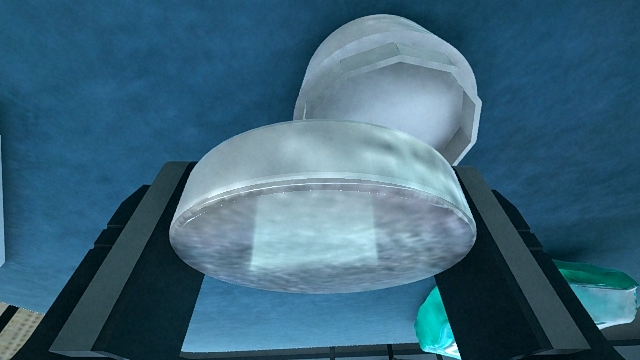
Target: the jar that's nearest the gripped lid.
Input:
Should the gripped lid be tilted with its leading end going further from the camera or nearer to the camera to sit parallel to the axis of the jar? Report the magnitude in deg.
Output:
further, 7°

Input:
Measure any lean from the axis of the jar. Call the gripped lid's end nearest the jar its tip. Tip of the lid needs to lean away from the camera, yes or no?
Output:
Yes

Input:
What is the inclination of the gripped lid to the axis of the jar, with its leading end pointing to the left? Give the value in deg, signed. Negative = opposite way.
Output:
-1
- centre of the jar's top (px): (386, 146)
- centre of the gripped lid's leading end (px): (322, 212)
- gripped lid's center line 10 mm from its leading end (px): (322, 255)
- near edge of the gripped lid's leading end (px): (281, 117)
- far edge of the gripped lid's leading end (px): (339, 254)
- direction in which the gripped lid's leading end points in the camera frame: [0.00, -0.81, 0.59]
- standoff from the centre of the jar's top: 22.5 mm
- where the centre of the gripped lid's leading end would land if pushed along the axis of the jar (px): (321, 148)
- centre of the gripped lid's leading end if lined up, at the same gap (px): (404, 209)
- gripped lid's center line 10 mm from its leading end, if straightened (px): (322, 253)
